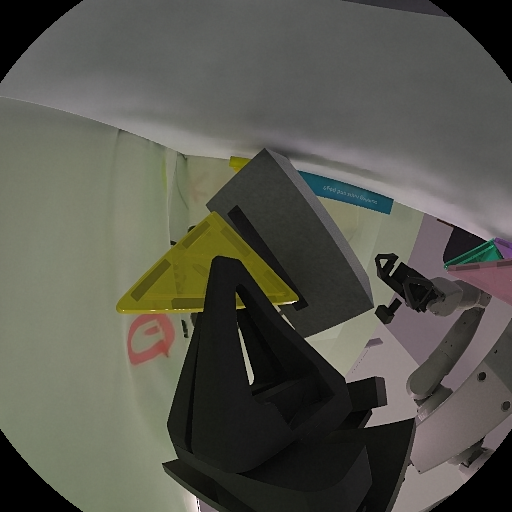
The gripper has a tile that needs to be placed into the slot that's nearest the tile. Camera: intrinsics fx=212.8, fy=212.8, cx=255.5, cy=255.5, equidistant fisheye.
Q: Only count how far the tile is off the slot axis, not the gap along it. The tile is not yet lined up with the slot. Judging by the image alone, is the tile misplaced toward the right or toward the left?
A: Toward the left
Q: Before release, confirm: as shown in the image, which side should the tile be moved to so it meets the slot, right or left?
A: Right
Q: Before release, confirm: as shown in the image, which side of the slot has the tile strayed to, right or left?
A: Left
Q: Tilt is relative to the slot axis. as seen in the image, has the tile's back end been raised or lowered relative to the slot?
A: it's been lowered.
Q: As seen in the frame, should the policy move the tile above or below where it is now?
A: Below
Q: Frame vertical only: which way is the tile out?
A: Toward the top
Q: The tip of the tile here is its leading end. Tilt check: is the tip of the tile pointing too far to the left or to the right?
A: left
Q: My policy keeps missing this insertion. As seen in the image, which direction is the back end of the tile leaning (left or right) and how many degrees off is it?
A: Right, 6 degrees
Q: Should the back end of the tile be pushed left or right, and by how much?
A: Left, 6°
